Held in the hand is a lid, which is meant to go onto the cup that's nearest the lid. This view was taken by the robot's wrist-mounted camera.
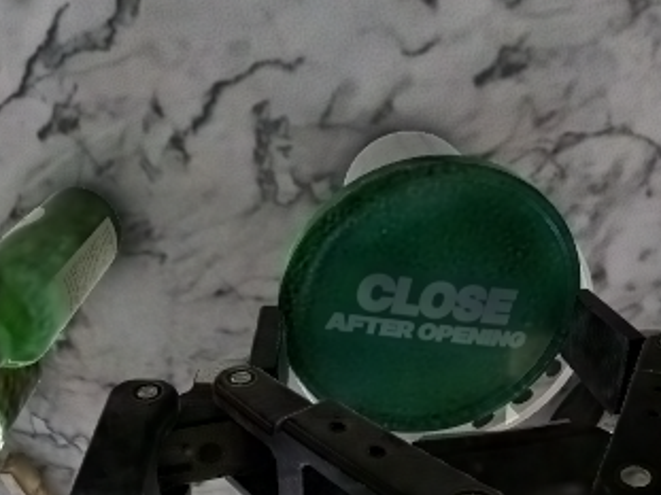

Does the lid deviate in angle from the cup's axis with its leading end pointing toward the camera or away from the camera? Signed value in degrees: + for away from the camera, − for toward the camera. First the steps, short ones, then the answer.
Leading end at (431, 303)
10 mm back along its center line: (438, 322)
If it were straight, that would be at (436, 323)
The difference has a component of 0.5 px toward the camera
At about 3.03 px/mm, that's 0.5 / 3.03 = 0.2 mm
Its rear end leans asin(0.2 / 10) = 1° that way, so its leading end points away from the camera
=> 1

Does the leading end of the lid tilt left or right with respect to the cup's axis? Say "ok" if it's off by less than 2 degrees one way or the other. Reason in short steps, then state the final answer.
Leading end at (431, 303)
10 mm back along its center line: (438, 322)
If it were straight, that would be at (436, 323)
The difference has a component of 2.4 px right
At about 3.75 px/mm, that's 2.4 / 3.75 = 0.6 mm
Its rear end leans asin(0.6 / 10) = 3° that way, so its leading end points left
=> left

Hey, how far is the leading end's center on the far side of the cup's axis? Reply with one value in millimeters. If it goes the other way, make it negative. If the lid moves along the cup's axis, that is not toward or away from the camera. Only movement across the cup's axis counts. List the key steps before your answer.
Leading end at (431, 303), cup at (446, 341)
Gap along the axis ≈ 4.5 mm
Pushed straight on, it lands at (429, 295)
Its miss has a component of 48.7 px toward the camera
Scale that way ≈ 2.75 px/mm
Offset = 48.7 / 2.75 = 17.7 mm
=> -17.7
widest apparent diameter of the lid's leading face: 302 px
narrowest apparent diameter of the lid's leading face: 255 px
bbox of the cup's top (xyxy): [288, 193, 595, 451]
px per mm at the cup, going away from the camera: 2.6
